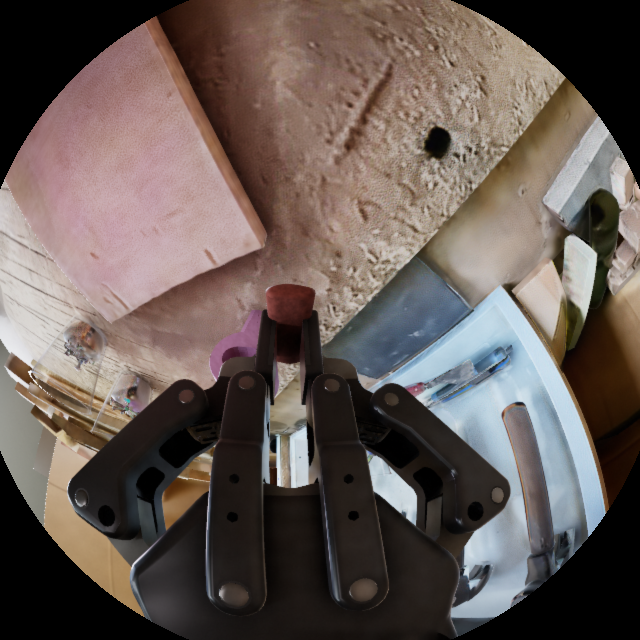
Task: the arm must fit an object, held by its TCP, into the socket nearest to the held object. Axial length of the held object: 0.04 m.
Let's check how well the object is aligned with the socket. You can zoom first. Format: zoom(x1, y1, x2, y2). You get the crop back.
zoom(140, 220, 380, 460)
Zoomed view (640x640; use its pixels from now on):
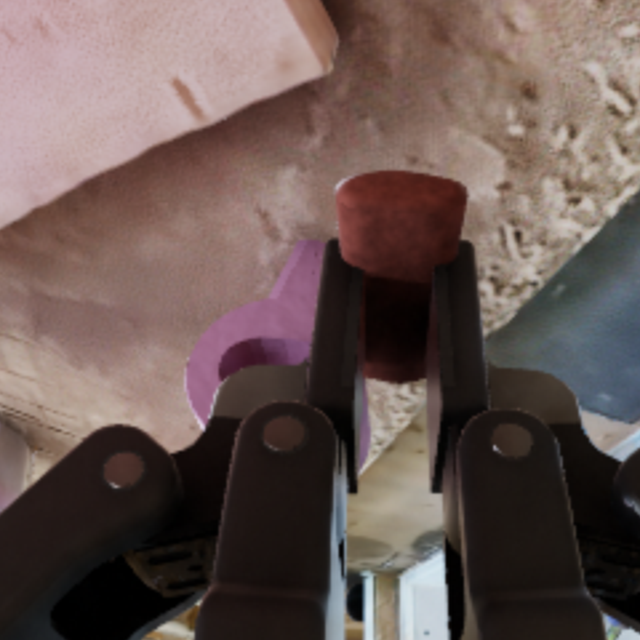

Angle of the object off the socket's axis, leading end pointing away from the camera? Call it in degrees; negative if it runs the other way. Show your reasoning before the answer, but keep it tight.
If it were straight, the object would be seen about 35° from end-on
It's seen about 40° from end-on
Its rear end leans 40 - 35 = 5° away from the camera, so its leading end points toward the camera
Final answer: -5

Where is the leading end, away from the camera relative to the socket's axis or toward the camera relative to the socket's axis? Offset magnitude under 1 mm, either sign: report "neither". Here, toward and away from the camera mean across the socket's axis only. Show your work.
Leading end at (394, 362), socket at (272, 367)
Gap along the axis ≈ 9.1 mm
Pushed straight in, it lands at (395, 387)
Its miss has a component of 37.7 px toward the camera
Scale that way ≈ 4.07 px/mm
Offset = 37.7 / 4.07 = 9.3 mm
Final answer: Toward

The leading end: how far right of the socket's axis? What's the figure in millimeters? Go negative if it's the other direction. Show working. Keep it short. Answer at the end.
Leading end at (394, 362), socket at (272, 367)
Gap along the axis ≈ 9.1 mm
Pushed straight in, it lands at (395, 387)
Its miss has a component of 118.1 px right
Scale that way ≈ 4.86 px/mm
Offset = 118.1 / 4.86 = 24.3 mm
Final answer: 24.3

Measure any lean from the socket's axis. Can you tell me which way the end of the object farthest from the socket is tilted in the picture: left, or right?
Right

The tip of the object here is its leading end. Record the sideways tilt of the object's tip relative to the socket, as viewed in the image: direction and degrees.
Left, 2°
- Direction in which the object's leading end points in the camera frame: [-0.12, 0.75, 0.65]
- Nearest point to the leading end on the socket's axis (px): (265, 341)
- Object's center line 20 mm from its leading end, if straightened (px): (394, 293)
